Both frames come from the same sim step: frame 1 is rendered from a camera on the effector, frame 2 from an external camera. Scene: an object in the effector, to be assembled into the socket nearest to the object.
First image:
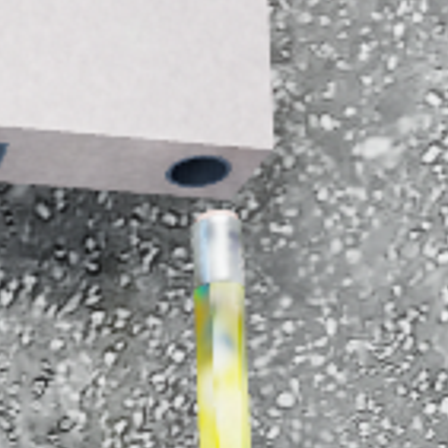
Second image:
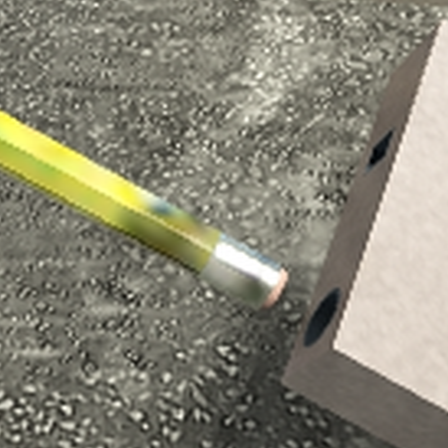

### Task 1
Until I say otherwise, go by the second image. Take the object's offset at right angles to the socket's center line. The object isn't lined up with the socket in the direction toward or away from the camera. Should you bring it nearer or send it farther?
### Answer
Farther
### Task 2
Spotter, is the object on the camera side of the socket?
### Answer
Yes
